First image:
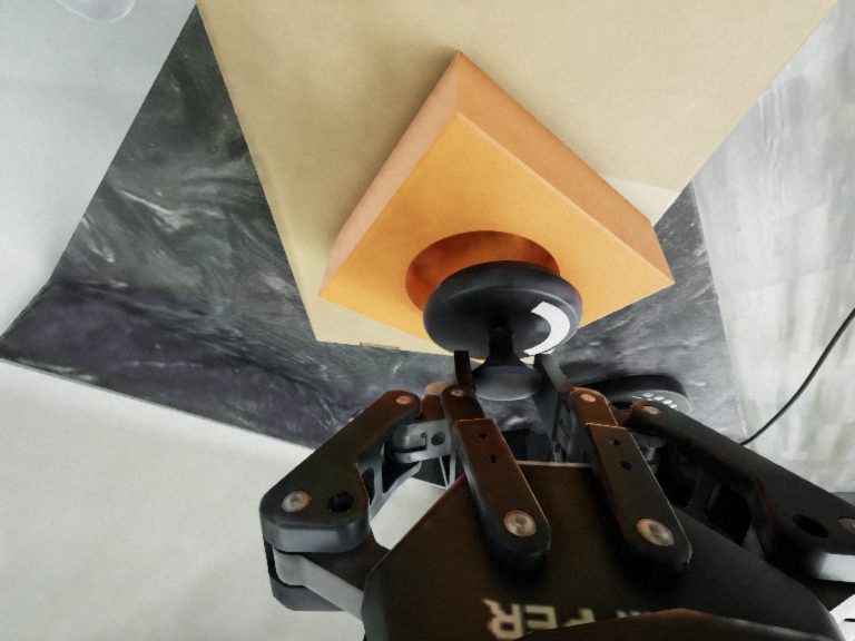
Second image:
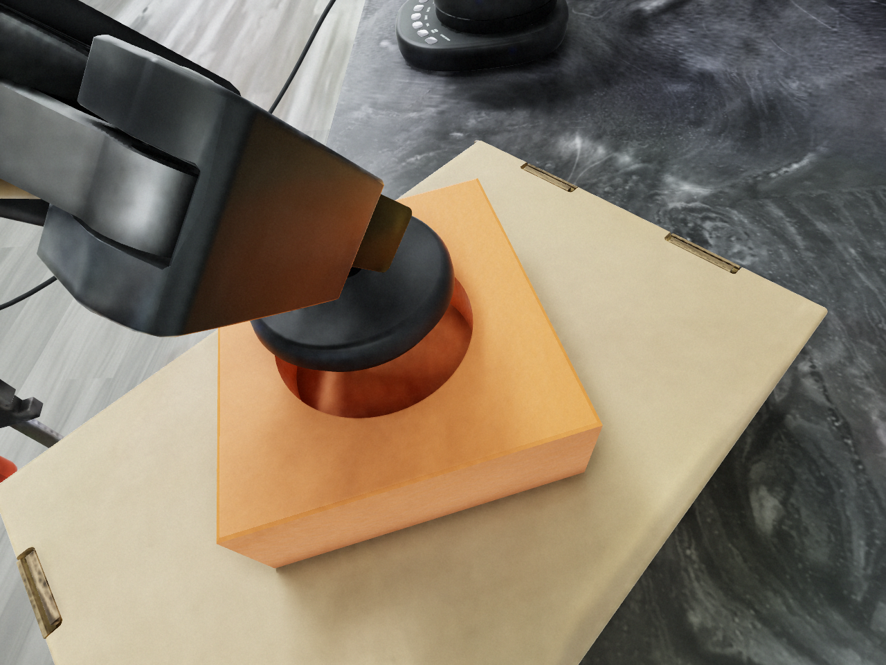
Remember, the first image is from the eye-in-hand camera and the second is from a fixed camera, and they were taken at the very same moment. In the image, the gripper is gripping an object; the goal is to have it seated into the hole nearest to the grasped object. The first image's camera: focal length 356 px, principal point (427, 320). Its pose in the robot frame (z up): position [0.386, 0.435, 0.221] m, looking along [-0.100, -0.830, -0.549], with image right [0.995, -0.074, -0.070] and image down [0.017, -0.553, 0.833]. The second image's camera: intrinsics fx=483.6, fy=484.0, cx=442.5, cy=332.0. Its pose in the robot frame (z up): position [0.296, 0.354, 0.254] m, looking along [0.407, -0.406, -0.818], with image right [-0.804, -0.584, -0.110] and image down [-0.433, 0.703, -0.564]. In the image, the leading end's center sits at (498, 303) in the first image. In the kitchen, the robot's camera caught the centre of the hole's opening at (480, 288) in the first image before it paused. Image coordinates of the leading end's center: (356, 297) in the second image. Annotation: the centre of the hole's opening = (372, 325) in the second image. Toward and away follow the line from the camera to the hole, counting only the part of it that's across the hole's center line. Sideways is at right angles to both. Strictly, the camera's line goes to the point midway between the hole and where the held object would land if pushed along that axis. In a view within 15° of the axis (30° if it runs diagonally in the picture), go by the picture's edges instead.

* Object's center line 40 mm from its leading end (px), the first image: (503, 379)
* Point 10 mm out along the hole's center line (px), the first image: (480, 304)
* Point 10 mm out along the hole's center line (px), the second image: (366, 309)
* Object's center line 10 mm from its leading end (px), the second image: (350, 279)
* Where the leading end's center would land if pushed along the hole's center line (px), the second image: (361, 308)
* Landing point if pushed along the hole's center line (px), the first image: (498, 292)
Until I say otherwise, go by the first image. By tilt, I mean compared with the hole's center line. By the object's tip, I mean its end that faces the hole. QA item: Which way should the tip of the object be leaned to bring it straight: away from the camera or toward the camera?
The tip should be leaned 3° away from the camera.
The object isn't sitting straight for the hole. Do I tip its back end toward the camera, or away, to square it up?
Toward
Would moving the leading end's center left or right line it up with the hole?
Left
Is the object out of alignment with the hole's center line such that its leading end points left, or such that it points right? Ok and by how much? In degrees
Left, 1 deg
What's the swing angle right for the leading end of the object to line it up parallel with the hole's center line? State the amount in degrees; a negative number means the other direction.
1
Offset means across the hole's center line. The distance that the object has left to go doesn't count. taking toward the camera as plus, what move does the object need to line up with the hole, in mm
+4.4 mm
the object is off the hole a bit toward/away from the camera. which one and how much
away, 4.4 mm
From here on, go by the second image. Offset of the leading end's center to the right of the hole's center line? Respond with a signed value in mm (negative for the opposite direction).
-1.7
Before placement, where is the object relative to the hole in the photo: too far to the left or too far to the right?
It's too far to the left.
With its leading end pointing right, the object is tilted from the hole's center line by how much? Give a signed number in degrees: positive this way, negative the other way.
-2
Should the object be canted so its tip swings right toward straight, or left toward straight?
Right
